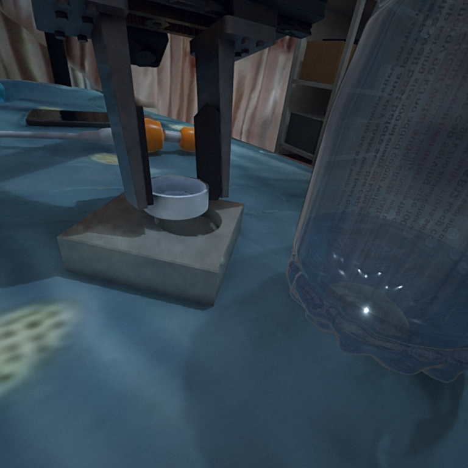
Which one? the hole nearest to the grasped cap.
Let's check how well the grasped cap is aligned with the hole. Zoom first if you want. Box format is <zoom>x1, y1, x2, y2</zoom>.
<zoom>120, 150, 270, 300</zoom>
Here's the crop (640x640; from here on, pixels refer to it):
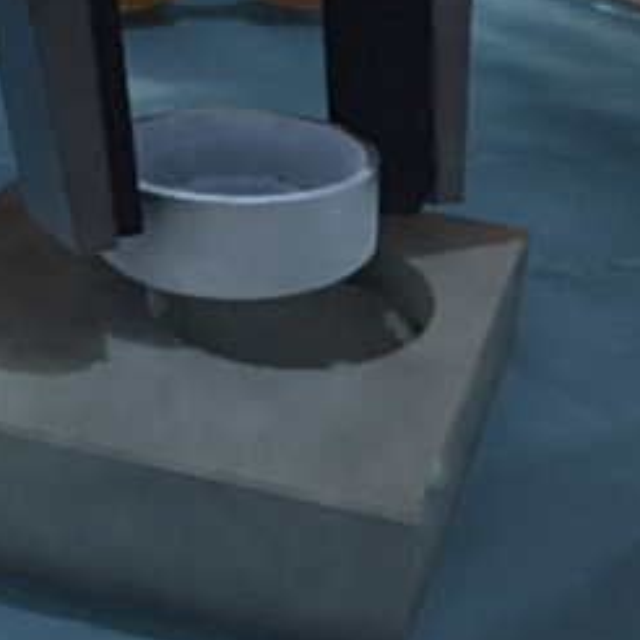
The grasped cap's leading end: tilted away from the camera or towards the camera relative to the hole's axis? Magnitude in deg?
Towards, 3°
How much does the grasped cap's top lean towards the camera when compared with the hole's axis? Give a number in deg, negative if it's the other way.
-3
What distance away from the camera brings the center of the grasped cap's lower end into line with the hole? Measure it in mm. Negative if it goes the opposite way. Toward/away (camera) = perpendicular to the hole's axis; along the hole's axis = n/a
-4
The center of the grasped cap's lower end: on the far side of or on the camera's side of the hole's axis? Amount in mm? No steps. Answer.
Far side, 4 mm
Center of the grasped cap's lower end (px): (238, 242)
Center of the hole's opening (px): (294, 292)
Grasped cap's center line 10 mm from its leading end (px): (237, 166)
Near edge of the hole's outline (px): (296, 369)
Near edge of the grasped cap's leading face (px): (234, 302)
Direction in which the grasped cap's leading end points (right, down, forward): [-0.09, 0.88, 0.47]
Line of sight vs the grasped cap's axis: 67°
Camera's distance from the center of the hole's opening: 14.6 cm
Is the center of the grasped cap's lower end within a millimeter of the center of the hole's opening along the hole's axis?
No
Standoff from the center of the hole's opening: 5 mm
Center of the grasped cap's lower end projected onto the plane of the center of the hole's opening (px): (238, 274)
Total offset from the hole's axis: 8 mm
